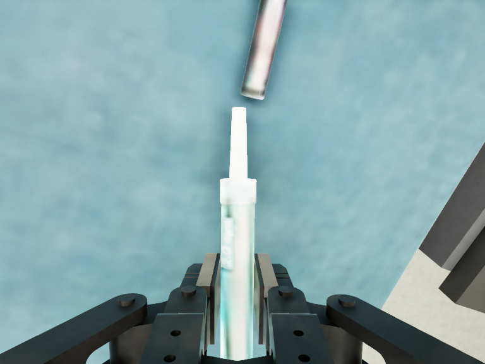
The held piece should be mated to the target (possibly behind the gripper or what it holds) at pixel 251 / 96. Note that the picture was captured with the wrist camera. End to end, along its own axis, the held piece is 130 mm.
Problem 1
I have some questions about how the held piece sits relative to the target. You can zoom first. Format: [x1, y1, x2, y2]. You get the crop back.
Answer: [170, 70, 270, 170]
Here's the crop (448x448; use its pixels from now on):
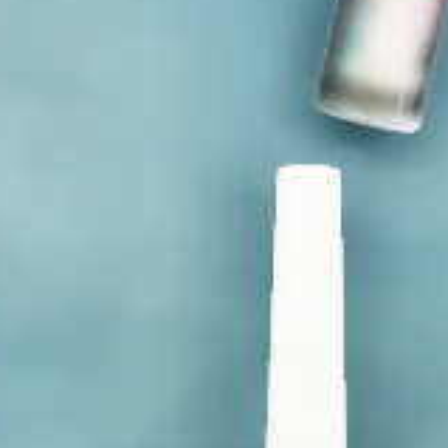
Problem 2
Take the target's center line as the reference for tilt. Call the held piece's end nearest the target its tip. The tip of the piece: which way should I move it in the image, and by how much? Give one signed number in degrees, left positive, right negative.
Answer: -12°
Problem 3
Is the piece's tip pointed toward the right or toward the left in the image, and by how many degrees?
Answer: Toward the left, 12°
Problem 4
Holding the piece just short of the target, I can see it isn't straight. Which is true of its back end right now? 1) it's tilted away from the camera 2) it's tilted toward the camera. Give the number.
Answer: 2
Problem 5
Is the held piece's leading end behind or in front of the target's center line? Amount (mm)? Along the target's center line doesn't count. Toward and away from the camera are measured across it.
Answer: Can't tell exactly from this view: probably between 18.0 mm in front and 4.0 mm in front. I'd look again from closer, or from another side.
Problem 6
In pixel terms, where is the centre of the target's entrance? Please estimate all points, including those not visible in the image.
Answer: [365, 120]
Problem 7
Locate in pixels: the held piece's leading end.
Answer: [309, 169]
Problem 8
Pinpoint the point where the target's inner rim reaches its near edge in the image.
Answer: [365, 124]
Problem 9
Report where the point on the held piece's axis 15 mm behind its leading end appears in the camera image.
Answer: [307, 326]
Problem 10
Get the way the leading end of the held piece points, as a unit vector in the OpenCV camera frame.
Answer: [0.01, -1.00, -0.07]
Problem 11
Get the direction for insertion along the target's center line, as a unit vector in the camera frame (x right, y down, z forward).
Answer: [0.22, -0.92, -0.33]
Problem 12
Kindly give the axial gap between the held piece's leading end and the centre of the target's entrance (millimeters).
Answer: 5.0
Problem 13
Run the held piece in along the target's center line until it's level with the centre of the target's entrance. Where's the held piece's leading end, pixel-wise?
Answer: [320, 117]
